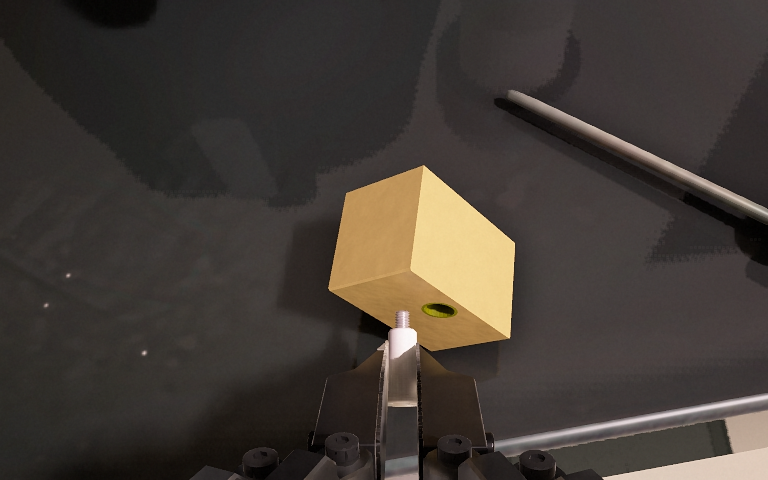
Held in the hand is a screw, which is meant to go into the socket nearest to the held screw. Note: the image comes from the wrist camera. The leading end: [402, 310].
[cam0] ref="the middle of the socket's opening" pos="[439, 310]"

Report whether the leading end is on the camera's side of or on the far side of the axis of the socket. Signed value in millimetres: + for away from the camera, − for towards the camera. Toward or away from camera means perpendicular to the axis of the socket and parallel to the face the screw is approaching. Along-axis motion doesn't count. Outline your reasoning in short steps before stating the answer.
Leading end at [402, 310], socket at [439, 310]
Gap along the axis ≈ 4.0 mm
Pushed straight in, it lands at [404, 296]
Its miss has a component of 9.1 px towards the camera
Scale that way ≈ 1.59 px/mm
Offset = 9.1 / 1.59 = 5.7 mm
Answer: -5.7

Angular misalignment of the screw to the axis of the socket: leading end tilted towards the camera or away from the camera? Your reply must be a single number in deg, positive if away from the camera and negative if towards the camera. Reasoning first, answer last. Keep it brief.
Leading end at [402, 310]
20 mm back along its center line: [402, 390]
If it were straight, that would be at [392, 386]
The difference has a component of 4.6 px away from the camera
At about 1.28 px/mm, that's 4.6 / 1.28 = 3.6 mm
Its tail end leans asin(3.6 / 20) = 10° that way, so its leading end points towards the camera
Answer: -10
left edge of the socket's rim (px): [424, 308]
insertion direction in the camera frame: [0.13, -0.87, 0.48]
